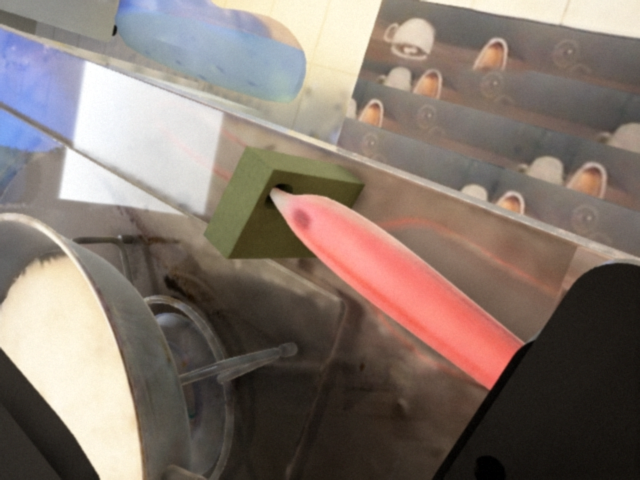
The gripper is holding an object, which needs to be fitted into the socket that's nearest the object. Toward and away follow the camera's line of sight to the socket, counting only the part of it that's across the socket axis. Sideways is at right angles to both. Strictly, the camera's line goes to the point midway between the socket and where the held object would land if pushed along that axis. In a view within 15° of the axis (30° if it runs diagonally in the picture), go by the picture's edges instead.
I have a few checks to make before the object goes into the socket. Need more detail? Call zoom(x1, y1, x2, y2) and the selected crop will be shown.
zoom(230, 140, 330, 240)
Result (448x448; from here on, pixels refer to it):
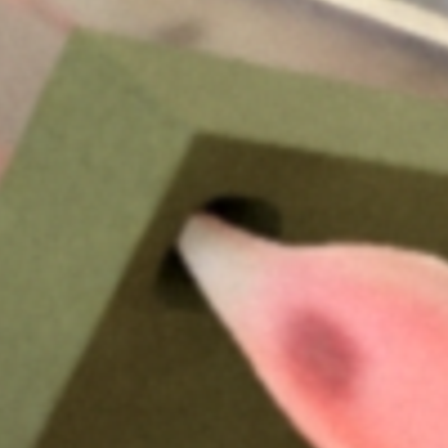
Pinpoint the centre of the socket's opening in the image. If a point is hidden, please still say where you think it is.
(219, 255)
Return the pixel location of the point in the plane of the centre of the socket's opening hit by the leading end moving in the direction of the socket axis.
(188, 227)
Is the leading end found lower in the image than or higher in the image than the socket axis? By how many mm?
0.0 mm
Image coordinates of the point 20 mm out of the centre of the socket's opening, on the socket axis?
(350, 371)
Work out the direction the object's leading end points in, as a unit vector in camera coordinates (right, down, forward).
[-0.67, -0.52, 0.54]
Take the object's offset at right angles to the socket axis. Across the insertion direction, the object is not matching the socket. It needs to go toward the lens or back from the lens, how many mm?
Back from the lens, 6.6 mm.
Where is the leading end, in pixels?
(196, 234)
